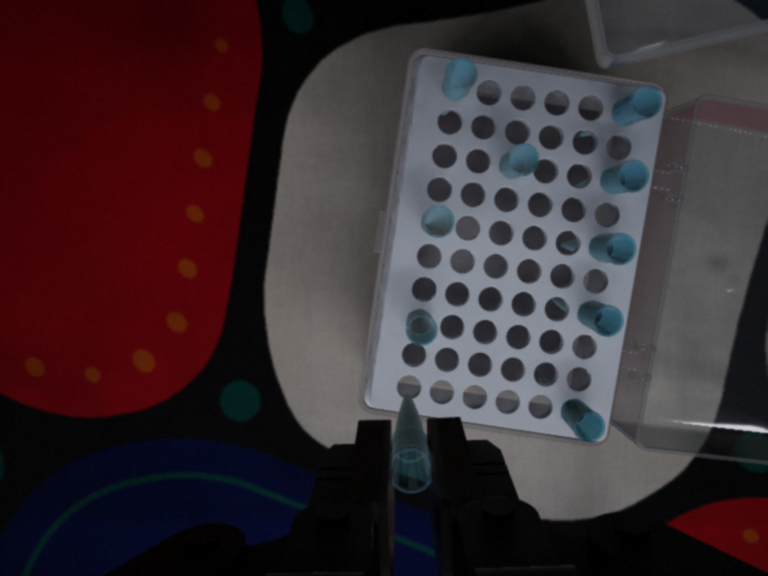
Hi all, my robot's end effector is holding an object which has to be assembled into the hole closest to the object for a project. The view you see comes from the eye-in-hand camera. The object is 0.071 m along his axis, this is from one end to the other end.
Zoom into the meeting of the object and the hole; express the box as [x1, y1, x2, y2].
[360, 350, 460, 450]
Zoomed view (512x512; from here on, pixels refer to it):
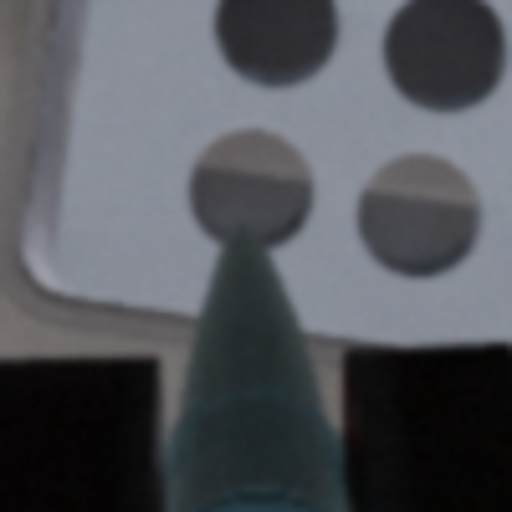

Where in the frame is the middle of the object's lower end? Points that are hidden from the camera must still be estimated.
(242, 236)

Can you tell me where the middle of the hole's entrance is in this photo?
(251, 189)

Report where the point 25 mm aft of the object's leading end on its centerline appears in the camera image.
(248, 337)

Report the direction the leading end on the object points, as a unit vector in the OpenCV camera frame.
[0.02, -0.06, 1.00]

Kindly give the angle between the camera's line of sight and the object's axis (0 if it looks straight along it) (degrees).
12

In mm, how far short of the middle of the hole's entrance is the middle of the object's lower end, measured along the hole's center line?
Can't tell exactly from nearly end-on: probably 3 to 27 mm. A side view would help.

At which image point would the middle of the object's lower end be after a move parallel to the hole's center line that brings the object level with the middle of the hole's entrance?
(234, 162)

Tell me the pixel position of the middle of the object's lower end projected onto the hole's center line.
(261, 265)

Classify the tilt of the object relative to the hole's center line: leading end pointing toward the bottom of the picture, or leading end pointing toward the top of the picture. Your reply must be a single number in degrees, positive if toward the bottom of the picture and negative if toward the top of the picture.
+1

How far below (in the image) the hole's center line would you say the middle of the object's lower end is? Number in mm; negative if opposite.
-2

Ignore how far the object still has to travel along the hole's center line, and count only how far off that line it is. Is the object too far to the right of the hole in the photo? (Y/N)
N

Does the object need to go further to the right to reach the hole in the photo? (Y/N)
Y
